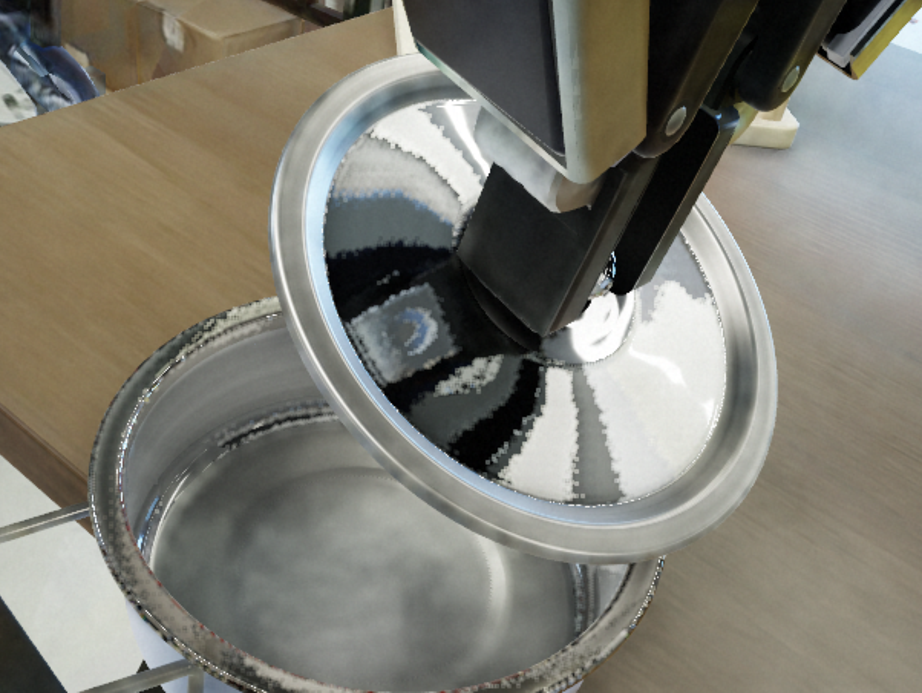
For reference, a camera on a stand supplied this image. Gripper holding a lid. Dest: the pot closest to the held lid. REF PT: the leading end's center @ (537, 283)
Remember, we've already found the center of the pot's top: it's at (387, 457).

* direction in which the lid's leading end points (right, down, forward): [-0.43, 0.51, 0.74]
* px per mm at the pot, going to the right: 5.7
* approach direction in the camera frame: [-0.15, 0.82, 0.55]
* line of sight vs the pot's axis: 45°
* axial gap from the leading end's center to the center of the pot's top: 30 mm
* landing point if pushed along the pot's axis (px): (504, 410)
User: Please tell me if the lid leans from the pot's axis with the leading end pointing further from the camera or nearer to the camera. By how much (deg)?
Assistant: 17° further
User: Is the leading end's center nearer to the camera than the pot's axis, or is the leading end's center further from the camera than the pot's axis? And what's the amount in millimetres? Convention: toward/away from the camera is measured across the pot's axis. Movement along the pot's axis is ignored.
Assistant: 19 mm further
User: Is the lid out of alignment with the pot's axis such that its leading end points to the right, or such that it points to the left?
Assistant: left
